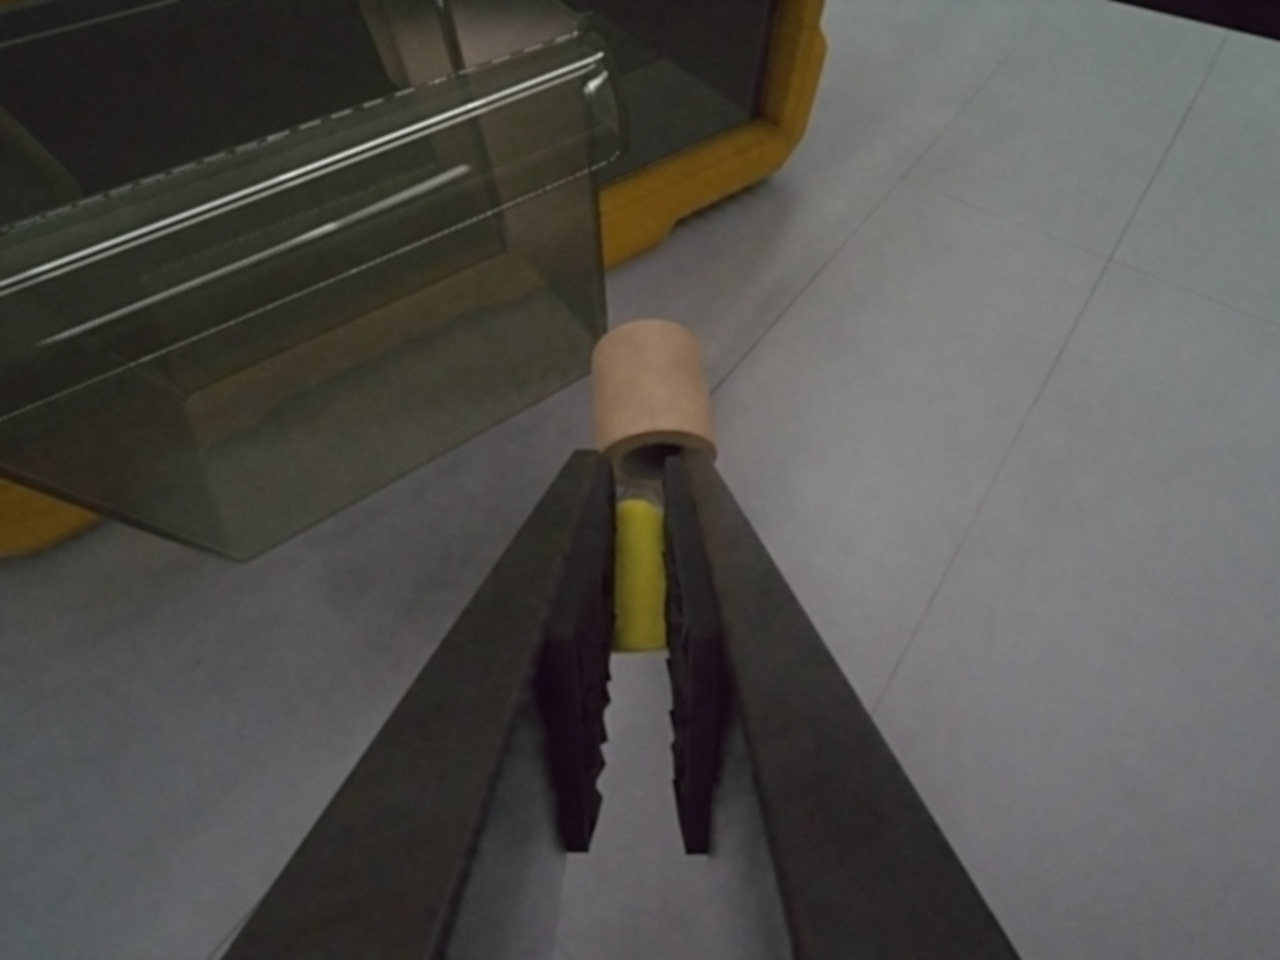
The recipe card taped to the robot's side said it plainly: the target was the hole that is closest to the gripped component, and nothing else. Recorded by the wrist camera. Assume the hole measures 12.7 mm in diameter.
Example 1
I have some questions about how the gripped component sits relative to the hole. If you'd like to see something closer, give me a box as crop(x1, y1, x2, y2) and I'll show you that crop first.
crop(420, 350, 770, 700)
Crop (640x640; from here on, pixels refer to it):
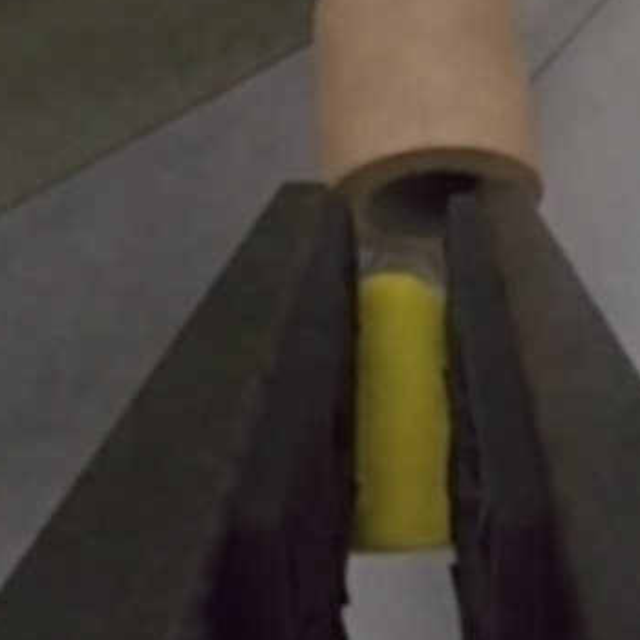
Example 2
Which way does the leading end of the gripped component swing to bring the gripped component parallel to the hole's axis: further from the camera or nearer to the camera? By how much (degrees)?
Further, 7°
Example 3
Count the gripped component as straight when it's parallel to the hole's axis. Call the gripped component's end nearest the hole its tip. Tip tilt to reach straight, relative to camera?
7° away from the camera.
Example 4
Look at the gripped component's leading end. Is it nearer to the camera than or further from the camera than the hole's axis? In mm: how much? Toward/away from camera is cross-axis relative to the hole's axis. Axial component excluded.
Further, 1.0 mm
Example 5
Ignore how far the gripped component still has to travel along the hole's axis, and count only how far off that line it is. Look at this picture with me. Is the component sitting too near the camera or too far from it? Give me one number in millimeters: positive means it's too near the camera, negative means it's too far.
-1.0 mm
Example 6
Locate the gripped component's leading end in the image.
(387, 276)
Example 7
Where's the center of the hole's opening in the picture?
(433, 206)
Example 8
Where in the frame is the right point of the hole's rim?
(500, 200)
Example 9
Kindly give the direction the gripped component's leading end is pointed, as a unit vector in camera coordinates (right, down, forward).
[-0.08, -0.93, 0.35]
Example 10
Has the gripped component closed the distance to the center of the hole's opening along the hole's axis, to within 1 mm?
No
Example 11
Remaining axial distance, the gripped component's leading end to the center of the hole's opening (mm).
6.5 mm
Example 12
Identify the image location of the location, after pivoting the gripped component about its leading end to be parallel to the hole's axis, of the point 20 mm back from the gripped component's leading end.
(403, 495)
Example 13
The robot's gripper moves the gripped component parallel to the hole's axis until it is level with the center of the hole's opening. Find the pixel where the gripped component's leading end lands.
(383, 215)
